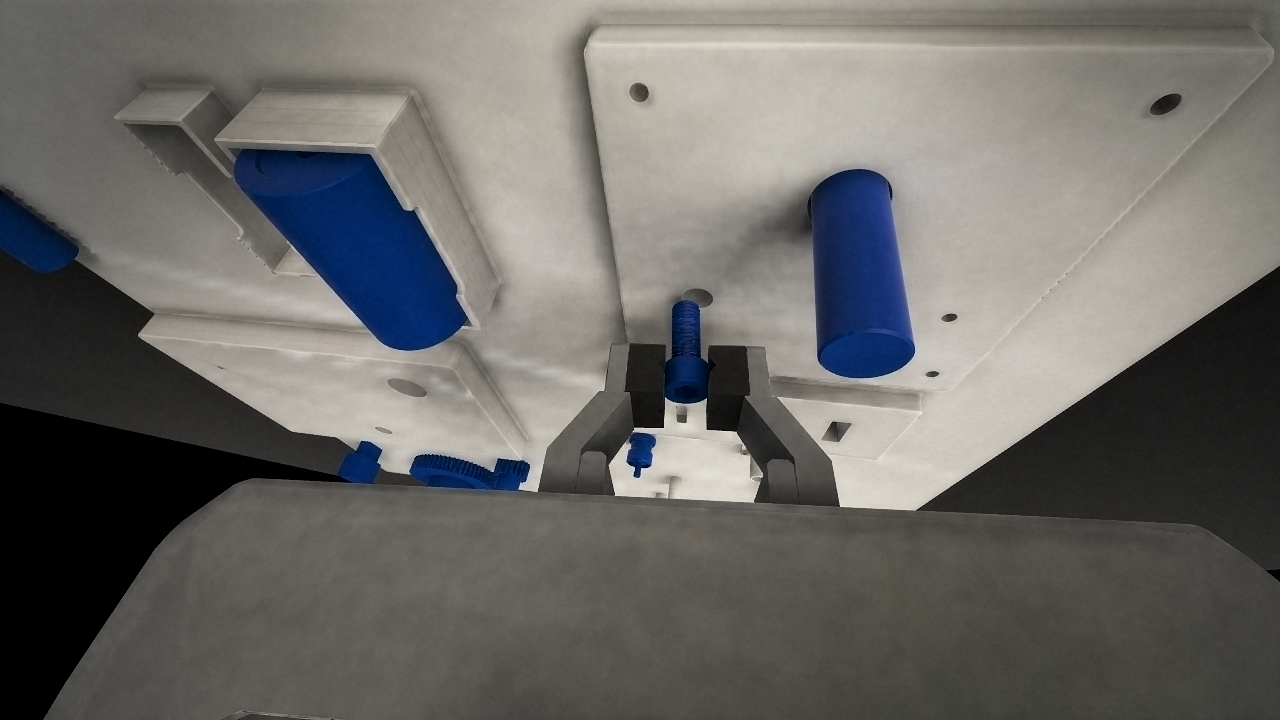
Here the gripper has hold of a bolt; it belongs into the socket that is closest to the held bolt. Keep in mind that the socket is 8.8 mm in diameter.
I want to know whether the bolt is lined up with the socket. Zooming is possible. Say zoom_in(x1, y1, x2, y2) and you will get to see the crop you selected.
zoom_in(610, 240, 780, 410)
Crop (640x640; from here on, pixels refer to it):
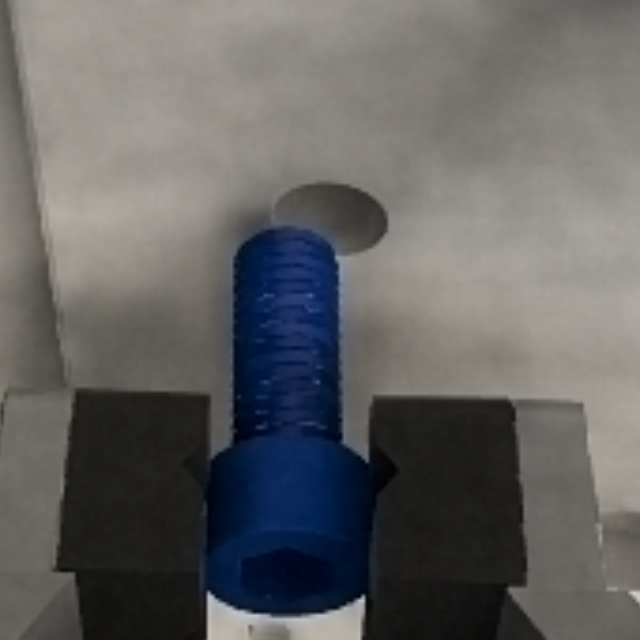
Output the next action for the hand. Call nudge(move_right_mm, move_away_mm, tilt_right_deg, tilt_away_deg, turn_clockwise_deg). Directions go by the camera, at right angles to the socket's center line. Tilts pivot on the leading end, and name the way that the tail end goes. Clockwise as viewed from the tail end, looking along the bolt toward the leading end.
nudge(2.9, -0.8, -6, 1, 0)
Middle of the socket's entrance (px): [329, 221]
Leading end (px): [286, 260]
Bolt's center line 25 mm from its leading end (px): [287, 537]
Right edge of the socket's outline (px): [386, 228]
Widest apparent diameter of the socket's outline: 114 px
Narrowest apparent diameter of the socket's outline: 72 px
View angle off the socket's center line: 51 deg
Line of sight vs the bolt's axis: 51 deg
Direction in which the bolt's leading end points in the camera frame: [0.05, -0.84, 0.54]
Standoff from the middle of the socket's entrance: 3.6 mm
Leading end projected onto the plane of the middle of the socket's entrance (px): [290, 224]
